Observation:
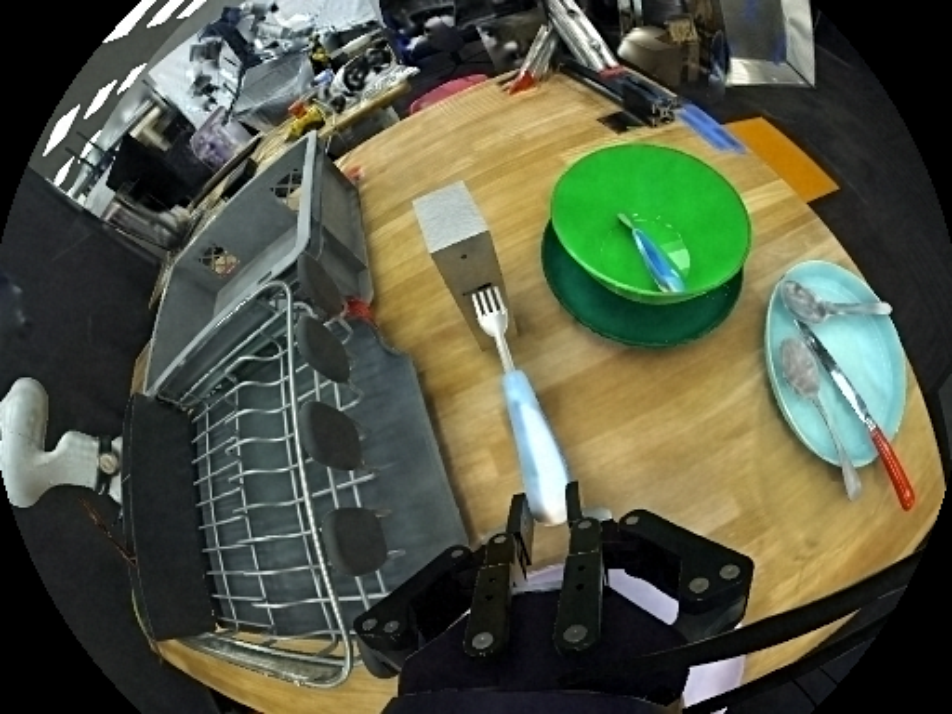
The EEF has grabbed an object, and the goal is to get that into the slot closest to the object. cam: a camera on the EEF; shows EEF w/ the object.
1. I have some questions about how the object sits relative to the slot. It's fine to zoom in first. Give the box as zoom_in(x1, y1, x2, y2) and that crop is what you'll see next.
zoom_in(400, 220, 590, 410)
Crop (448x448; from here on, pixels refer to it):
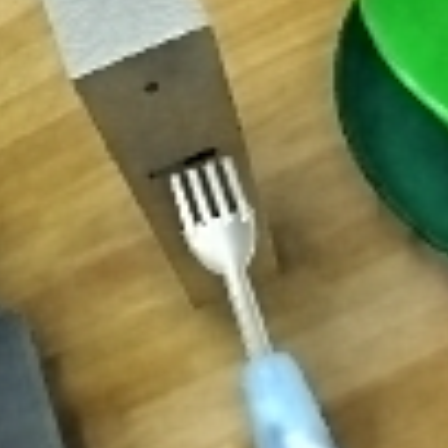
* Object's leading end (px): [199, 166]
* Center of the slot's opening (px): [182, 163]
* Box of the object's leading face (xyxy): [167, 154, 231, 178]
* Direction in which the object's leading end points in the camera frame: [-0.26, -0.90, 0.34]
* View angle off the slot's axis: 54°
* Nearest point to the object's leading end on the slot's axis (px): [186, 173]
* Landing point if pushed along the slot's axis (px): [195, 156]
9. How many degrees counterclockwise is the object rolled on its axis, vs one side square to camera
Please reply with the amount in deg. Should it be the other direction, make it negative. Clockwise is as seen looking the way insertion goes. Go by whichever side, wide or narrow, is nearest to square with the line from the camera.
1
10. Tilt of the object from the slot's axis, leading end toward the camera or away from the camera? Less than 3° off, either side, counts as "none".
Toward
